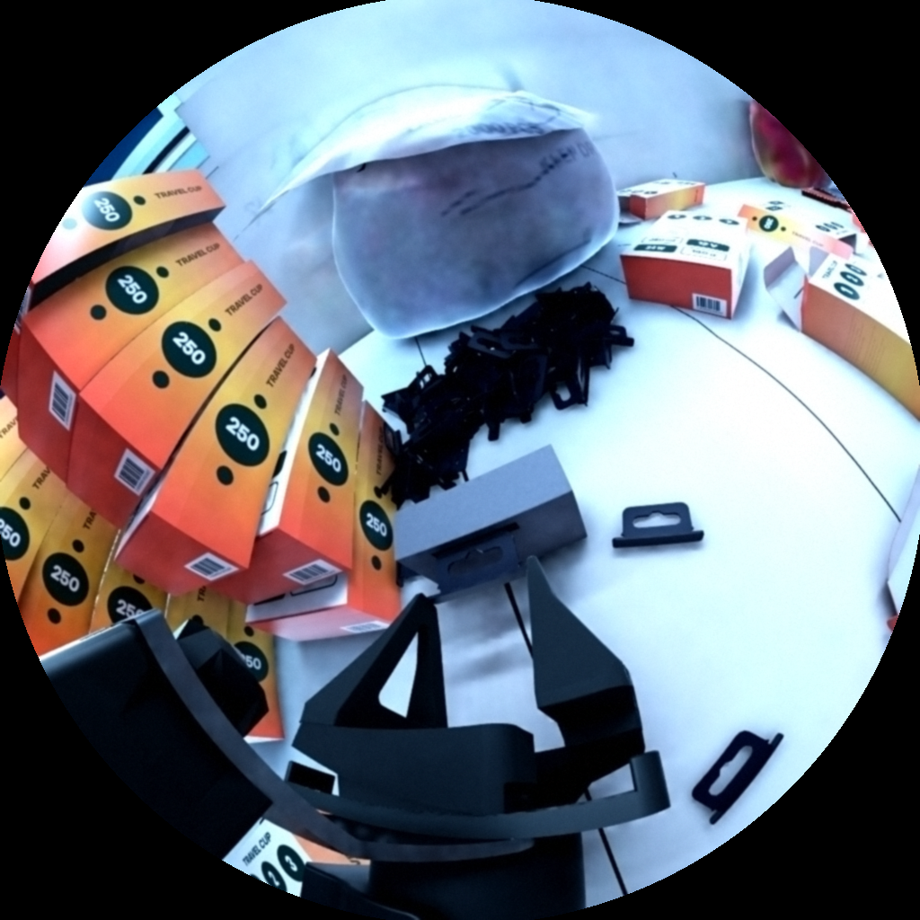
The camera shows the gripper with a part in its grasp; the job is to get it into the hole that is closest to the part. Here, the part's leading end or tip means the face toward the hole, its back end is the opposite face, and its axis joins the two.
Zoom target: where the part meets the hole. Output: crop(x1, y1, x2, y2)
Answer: crop(380, 470, 530, 620)
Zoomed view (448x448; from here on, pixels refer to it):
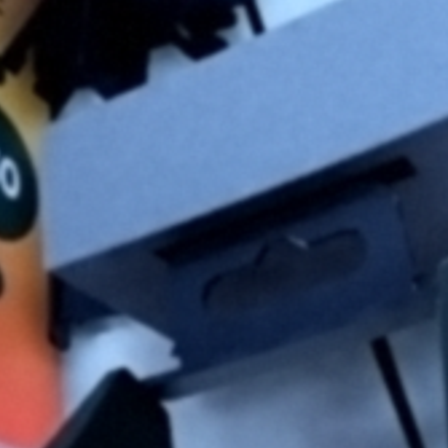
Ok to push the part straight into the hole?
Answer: Yes. It's lined up and straight, so guide it straight in.
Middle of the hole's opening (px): (282, 215)
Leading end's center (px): (273, 217)
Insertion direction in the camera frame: [-0.15, -0.71, 0.69]
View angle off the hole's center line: 62°
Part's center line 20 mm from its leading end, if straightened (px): (295, 328)
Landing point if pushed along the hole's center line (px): (272, 212)
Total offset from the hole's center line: 2.3 mm
